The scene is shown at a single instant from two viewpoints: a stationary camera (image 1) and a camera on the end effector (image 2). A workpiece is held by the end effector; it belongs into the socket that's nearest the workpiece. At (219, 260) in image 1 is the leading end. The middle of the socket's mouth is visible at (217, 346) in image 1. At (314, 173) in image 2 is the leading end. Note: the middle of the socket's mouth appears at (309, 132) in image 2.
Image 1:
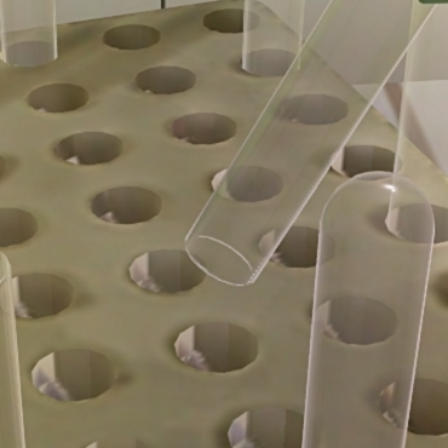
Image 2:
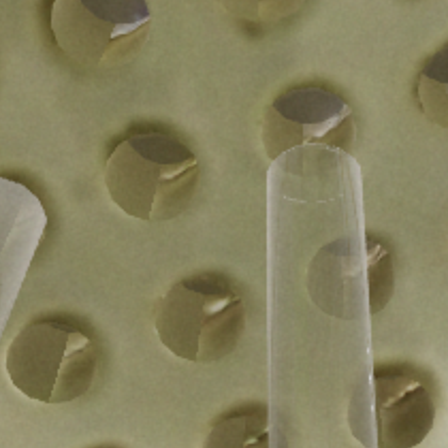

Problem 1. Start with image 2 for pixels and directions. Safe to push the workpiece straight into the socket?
No. Tilt the workpiece's tail end 27.5° towards the camera, pivoting on its leading end. Shift the workpiece 1 mm left. Then push it straight in.
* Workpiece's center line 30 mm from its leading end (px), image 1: (333, 80)
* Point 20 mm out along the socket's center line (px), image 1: (220, 230)
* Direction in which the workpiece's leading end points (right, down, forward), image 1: [-0.40, 0.73, 0.56]
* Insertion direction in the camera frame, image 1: [0.07, 0.79, 0.61]
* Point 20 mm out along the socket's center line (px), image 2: (309, 190)
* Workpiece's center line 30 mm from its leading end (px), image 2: (321, 383)
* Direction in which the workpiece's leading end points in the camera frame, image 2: [-0.06, -0.75, 0.66]
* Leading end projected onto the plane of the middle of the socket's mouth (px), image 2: (313, 132)
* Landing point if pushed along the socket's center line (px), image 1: (216, 344)
